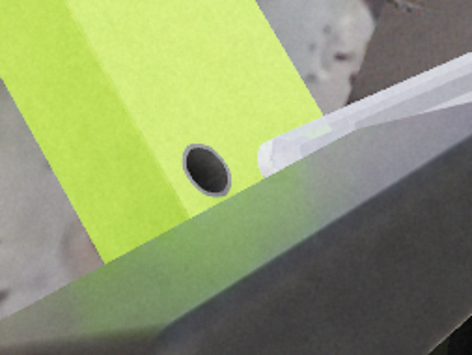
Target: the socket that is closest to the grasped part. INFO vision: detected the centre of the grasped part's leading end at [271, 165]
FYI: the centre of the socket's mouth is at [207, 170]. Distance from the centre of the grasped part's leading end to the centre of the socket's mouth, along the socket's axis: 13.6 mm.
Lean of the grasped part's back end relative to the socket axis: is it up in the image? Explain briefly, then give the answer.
Leading end at [271, 165]
30 mm back along its center line: [423, 101]
If it were straight, that would be at [405, 67]
The difference has a component of 38.3 px down in the image
At about 6.74 px/mm, that's 38.3 / 6.74 = 5.7 mm
Its back end leans asin(5.7 / 30) = 11° that way, so its leading end points up in the image
Final answer: no
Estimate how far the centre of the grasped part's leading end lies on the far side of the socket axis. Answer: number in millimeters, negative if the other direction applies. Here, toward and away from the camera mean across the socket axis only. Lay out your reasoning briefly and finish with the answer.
Leading end at [271, 165], socket at [207, 170]
Gap along the axis ≈ 13.6 mm
Pushed straight in, it lands at [216, 206]
Its miss has a component of 14.7 px towards the camera
Scale that way ≈ 3.99 px/mm
Offset = 14.7 / 3.99 = 3.7 mm
Final answer: -3.7
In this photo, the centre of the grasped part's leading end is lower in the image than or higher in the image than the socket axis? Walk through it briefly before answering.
Leading end at [271, 165], socket at [207, 170]
Gap along the axis ≈ 13.6 mm
Pushed straight in, it lands at [216, 206]
Its miss has a component of 34.6 px down in the image
Scale that way ≈ 6.09 px/mm
Offset = 34.6 / 6.09 = 5.7 mm
Final answer: lower
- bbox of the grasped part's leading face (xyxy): [254, 142, 288, 189]
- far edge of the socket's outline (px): [220, 160]
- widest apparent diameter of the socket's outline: 53 px
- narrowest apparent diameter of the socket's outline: 33 px
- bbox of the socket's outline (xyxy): [186, 147, 227, 193]
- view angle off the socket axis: 51°
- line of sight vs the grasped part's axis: 53°
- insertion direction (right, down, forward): [-0.74, 0.53, 0.41]
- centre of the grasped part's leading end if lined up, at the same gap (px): [261, 129]
